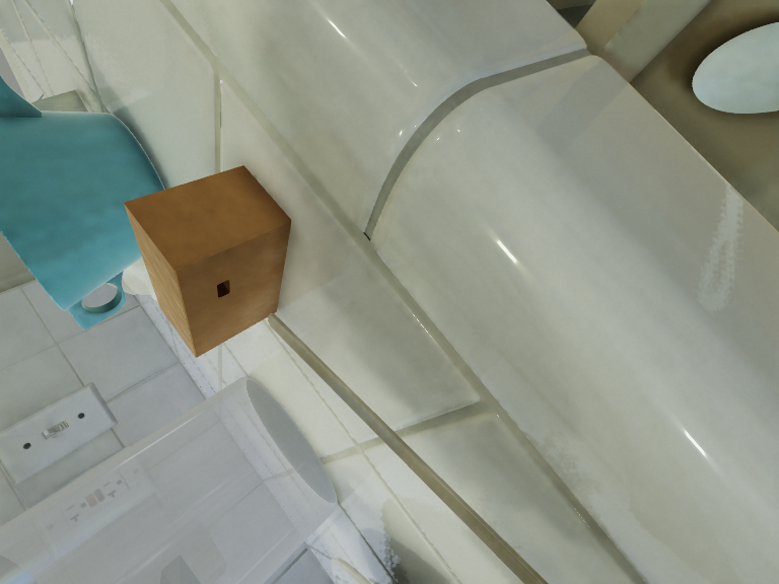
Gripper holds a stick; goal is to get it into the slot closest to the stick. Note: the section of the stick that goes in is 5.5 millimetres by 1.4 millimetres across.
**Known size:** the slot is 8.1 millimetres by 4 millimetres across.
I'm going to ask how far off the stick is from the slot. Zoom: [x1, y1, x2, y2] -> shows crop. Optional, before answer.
[200, 230, 390, 420]
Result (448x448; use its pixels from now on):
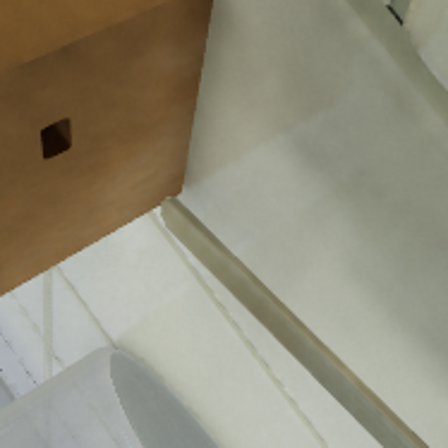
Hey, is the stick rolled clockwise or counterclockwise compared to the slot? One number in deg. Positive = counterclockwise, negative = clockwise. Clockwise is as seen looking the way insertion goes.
-7
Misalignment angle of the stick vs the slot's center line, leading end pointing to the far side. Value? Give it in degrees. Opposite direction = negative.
12
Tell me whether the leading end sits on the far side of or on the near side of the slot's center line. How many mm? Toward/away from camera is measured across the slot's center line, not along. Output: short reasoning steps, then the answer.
Leading end at (165, 206), slot at (56, 139)
Gap along the axis ≈ 17.6 mm
Pushed straight in, it lands at (83, 103)
Its miss has a component of 14.7 px to the near side
Scale that way ≈ 3.71 px/mm
Offset = 14.7 / 3.71 = 4.0 mm
Answer: near side, 4.0 mm
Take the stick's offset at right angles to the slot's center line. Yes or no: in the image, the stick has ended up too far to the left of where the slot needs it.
No
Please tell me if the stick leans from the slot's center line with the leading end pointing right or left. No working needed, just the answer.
left
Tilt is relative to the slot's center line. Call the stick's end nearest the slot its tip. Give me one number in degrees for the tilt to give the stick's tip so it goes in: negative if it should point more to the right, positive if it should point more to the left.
-5°
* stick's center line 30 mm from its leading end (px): (330, 370)
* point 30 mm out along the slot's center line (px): (195, 317)
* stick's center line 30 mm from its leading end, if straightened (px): (317, 398)
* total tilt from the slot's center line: 13 deg
